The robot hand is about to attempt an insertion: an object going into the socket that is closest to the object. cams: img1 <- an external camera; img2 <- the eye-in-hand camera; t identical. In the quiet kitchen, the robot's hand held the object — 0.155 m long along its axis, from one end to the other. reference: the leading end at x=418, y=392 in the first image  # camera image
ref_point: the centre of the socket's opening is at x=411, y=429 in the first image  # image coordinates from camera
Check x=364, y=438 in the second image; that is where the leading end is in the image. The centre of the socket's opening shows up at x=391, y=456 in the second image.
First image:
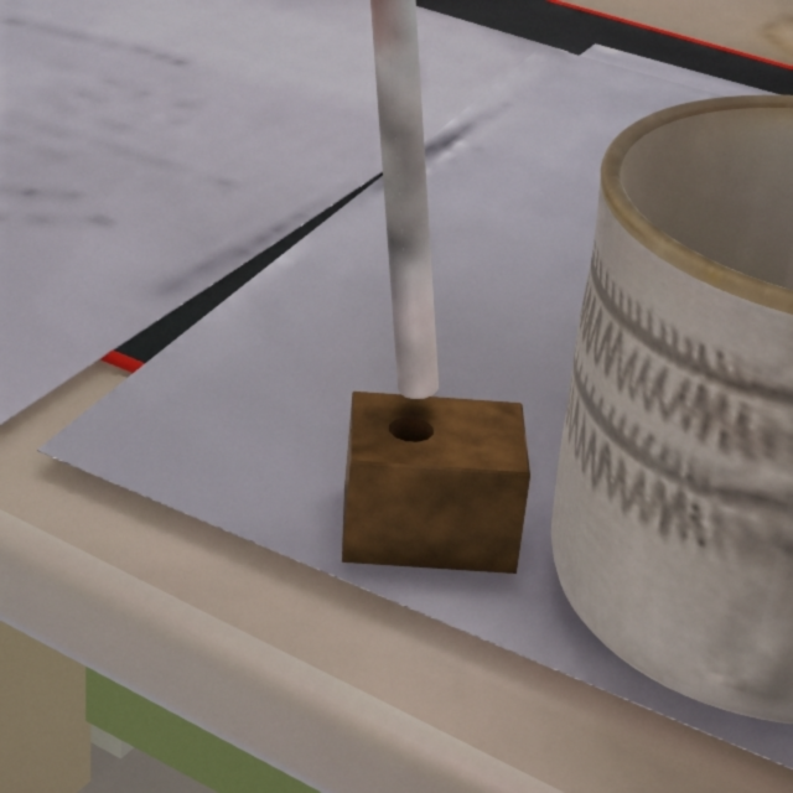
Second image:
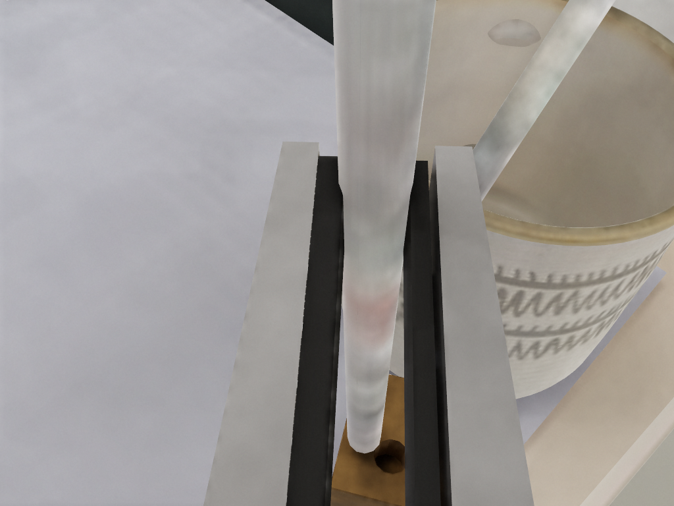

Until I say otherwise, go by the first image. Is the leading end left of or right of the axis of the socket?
Right

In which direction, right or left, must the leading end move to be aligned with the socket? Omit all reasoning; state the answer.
Left

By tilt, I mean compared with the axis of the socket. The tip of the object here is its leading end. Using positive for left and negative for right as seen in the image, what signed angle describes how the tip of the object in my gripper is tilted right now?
-9°

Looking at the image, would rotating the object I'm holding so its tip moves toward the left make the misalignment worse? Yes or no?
No

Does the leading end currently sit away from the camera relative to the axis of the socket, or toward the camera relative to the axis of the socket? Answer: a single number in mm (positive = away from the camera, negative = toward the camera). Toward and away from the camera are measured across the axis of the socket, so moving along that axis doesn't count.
8

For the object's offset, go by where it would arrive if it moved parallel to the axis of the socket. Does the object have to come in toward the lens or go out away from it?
in

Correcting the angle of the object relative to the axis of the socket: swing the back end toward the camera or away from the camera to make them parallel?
Toward
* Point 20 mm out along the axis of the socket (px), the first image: x=420, y=336
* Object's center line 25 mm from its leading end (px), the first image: x=410, y=272
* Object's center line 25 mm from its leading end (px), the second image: x=365, y=407
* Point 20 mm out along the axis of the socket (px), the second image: x=402, y=423
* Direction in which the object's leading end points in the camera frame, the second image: [0.02, 0.48, 0.87]
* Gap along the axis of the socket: 4 mm
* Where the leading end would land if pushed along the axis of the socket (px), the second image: x=362, y=444
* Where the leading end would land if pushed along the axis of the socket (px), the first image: x=416, y=409

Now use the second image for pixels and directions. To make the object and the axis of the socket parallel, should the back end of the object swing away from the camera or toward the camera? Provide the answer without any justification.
Away

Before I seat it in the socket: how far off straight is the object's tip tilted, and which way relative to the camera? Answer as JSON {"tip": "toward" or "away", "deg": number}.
{"tip": "away", "deg": 9}
